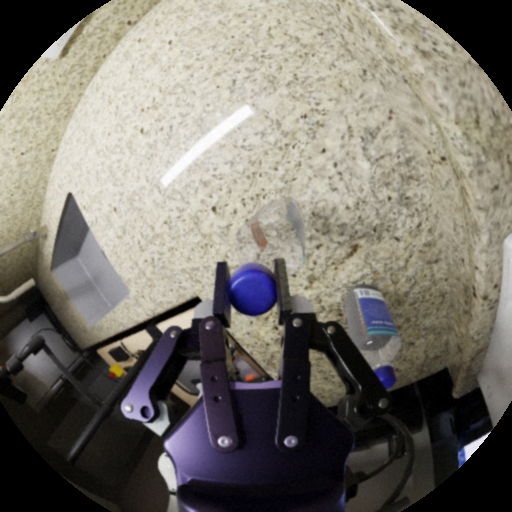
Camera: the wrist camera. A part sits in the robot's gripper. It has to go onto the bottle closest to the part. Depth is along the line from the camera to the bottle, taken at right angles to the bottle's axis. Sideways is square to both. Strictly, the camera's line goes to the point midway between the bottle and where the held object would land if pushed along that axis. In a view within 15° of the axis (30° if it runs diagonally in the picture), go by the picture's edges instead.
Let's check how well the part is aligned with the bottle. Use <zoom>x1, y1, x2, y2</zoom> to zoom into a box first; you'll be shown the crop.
<zoom>200, 220, 300, 320</zoom>
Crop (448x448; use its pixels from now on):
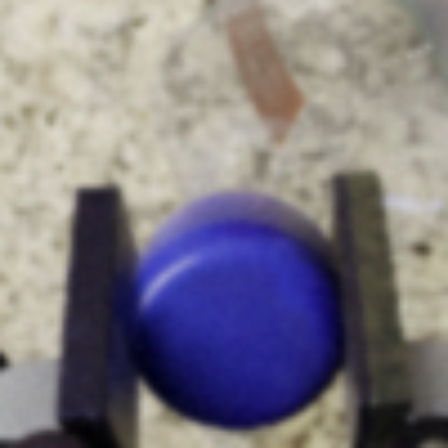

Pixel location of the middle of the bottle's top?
(274, 211)

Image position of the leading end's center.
(239, 288)

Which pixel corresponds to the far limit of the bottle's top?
(245, 276)

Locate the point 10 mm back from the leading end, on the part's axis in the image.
(238, 314)

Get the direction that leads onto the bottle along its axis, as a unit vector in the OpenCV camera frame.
[0.23, -0.41, 0.88]

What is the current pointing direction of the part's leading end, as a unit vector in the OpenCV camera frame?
[0.00, -0.23, 0.97]

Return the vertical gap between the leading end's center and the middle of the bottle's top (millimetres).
25.9

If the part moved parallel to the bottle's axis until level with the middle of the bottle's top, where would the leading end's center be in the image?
(275, 209)

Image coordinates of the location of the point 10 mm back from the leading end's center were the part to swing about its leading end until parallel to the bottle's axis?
(222, 326)

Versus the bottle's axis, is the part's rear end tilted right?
yes

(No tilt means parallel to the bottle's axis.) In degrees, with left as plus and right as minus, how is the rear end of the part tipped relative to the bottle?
-8°

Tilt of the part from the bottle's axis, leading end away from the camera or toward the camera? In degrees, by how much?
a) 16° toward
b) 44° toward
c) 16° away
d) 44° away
c
